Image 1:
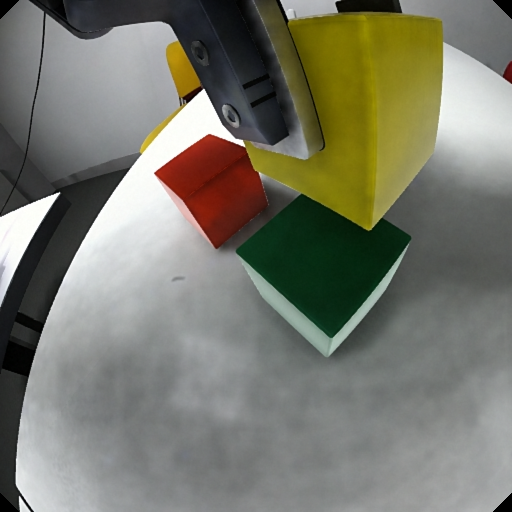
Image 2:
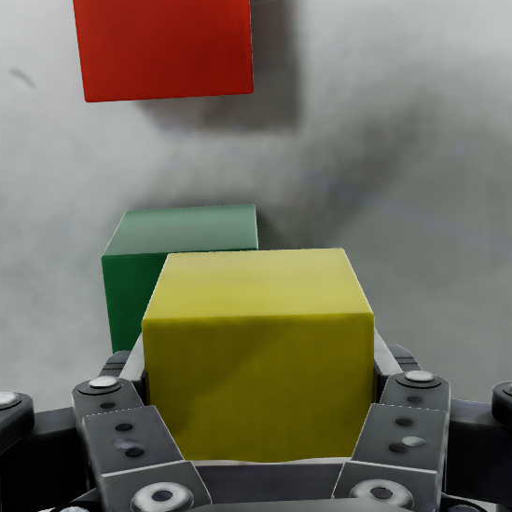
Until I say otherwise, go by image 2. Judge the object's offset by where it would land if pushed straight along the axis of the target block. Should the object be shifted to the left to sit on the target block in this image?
Yes

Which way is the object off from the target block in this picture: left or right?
right

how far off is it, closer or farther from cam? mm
closer, 10 mm

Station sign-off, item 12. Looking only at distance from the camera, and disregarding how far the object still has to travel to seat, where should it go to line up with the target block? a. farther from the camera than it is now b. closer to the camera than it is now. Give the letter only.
a

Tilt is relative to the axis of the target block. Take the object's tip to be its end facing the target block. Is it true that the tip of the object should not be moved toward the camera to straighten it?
No

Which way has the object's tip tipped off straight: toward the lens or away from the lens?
Away from the lens, by 4°.
